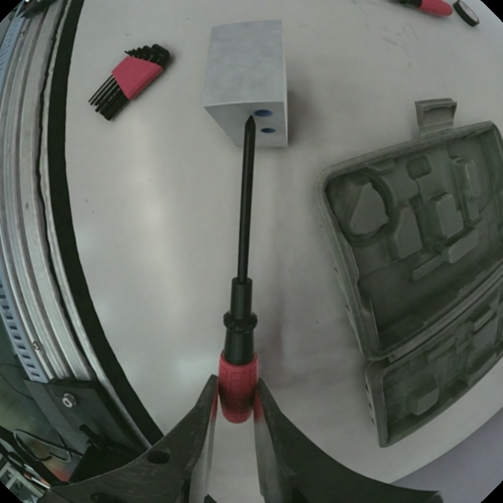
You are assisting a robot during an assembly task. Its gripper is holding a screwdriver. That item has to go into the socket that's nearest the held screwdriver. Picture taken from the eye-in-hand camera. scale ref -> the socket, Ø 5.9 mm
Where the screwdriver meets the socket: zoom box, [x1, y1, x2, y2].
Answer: [190, 90, 290, 190]
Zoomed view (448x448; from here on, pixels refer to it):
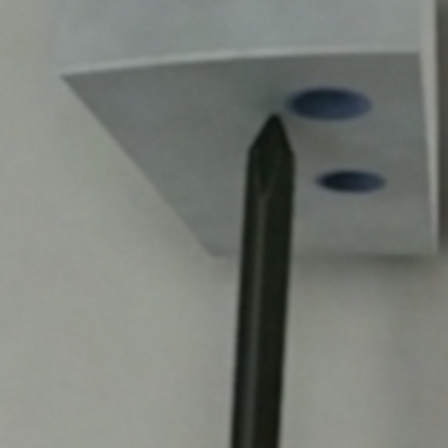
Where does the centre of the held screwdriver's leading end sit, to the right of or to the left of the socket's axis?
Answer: left
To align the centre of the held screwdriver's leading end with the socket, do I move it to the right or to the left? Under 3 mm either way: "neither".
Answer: right
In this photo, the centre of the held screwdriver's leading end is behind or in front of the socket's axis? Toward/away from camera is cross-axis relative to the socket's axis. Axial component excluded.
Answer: behind
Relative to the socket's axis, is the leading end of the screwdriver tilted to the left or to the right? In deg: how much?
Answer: right, 2°
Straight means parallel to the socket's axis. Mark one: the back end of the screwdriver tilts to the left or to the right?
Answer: left
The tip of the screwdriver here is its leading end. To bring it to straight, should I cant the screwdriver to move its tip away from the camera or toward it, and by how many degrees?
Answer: Tip away from the camera, 8°
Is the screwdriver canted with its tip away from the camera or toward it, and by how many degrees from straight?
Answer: Tip toward the camera, 8°
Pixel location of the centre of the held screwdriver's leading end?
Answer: (274, 114)
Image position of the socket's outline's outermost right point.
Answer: (363, 106)
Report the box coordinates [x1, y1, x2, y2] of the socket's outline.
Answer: [292, 89, 363, 118]
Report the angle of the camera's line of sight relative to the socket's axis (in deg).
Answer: 65°
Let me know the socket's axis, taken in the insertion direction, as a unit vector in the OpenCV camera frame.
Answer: [0.03, -0.99, -0.15]
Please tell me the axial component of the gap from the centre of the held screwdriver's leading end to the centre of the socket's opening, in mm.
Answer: 0.2 mm
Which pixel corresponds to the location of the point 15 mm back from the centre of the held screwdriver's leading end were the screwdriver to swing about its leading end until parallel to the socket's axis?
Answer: (269, 275)
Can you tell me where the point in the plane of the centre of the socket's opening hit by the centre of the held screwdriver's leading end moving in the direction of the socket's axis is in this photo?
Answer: (274, 113)
